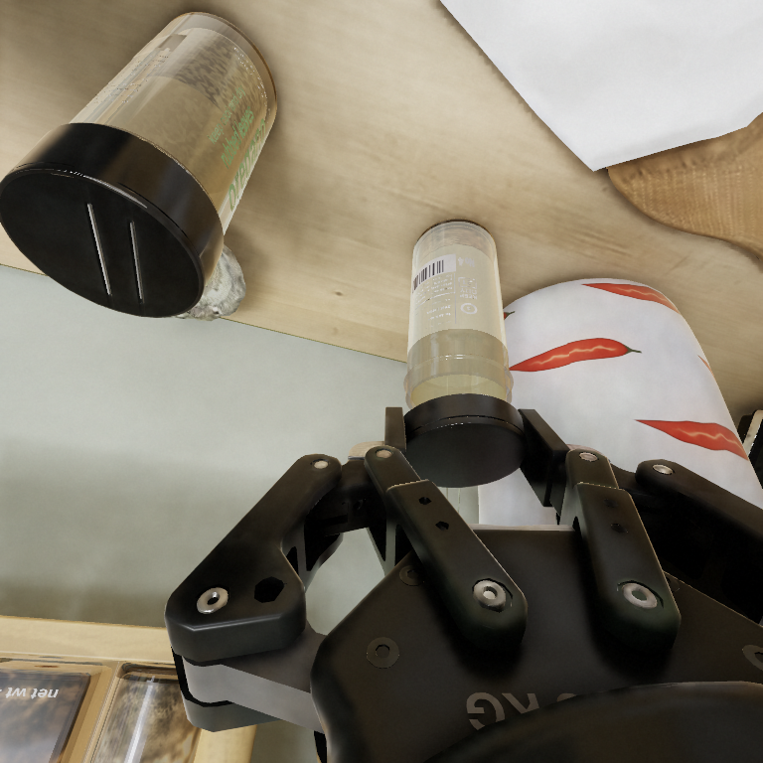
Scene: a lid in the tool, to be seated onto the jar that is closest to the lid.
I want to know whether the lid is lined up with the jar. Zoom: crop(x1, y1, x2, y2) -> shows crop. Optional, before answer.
crop(390, 280, 610, 500)
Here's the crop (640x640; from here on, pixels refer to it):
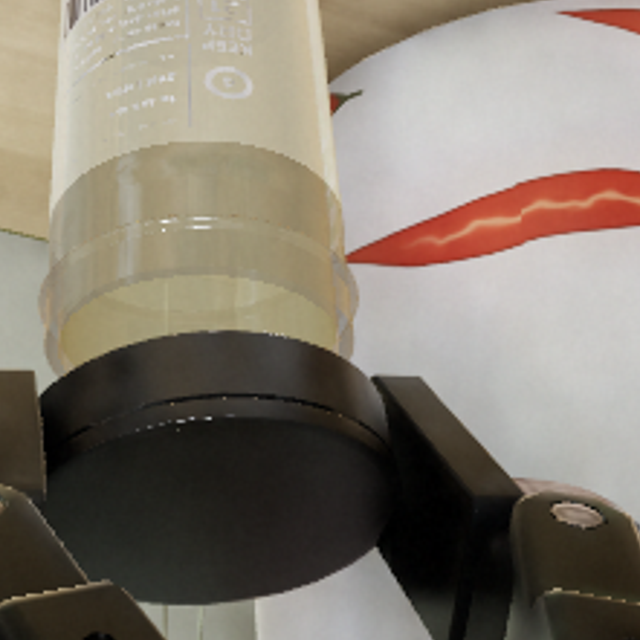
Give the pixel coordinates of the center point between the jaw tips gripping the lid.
(191, 428)
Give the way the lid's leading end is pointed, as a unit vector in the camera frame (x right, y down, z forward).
[0.01, -0.76, 0.65]
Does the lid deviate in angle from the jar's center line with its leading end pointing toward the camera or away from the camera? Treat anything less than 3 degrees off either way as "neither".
away
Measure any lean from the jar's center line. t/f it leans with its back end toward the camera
true
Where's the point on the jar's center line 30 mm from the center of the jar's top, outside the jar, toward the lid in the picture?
(201, 542)
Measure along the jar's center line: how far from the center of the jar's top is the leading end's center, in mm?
16 mm
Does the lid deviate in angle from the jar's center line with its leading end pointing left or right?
left
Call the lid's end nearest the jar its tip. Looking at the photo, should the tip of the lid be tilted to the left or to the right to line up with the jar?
To the right.
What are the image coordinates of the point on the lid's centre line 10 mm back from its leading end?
(205, 504)
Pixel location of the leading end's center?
(197, 441)
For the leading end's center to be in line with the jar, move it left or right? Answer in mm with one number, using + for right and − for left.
0
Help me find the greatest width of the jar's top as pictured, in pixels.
310 px
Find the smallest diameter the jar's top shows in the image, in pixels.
154 px
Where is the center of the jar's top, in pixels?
(195, 352)
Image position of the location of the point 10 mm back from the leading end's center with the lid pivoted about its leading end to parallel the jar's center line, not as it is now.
(198, 508)
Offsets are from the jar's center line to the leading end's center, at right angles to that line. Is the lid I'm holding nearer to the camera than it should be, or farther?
It's nearer than it should be.
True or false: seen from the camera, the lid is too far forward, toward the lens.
True
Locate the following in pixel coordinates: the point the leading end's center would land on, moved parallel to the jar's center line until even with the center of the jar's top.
(194, 341)
